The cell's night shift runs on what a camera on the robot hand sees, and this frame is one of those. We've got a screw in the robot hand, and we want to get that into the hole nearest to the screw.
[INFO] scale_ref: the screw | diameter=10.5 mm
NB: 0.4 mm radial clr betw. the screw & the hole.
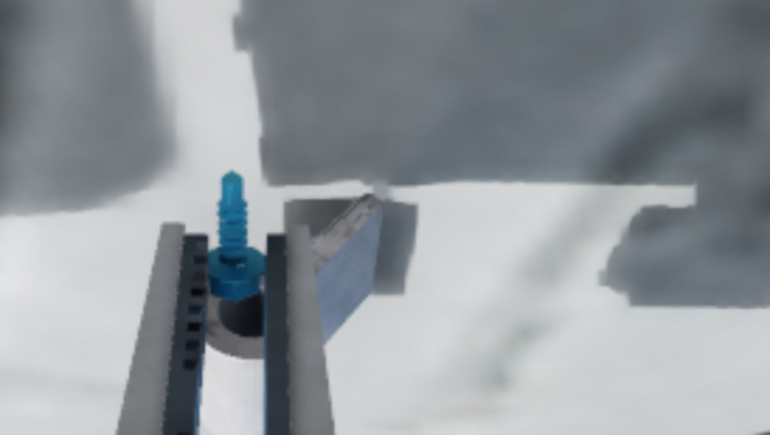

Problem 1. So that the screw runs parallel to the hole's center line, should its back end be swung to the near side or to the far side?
Near side

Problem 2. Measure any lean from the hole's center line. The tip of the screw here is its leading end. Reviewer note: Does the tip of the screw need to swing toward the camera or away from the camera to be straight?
The tip needs to swing 17° away from the camera.
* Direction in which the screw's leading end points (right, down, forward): [0.02, 0.81, 0.58]
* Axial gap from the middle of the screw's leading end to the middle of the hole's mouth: 6.3 mm

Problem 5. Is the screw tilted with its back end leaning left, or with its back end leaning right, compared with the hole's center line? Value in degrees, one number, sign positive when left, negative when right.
1

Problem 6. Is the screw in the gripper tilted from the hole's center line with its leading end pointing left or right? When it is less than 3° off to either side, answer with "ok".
ok
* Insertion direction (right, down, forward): [0.02, 0.61, 0.79]
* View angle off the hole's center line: 39°
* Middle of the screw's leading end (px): (234,288)
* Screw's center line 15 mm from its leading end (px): (232,204)
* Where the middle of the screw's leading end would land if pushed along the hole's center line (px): (234,313)
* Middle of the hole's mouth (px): (252,310)
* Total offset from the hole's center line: 3.0 mm
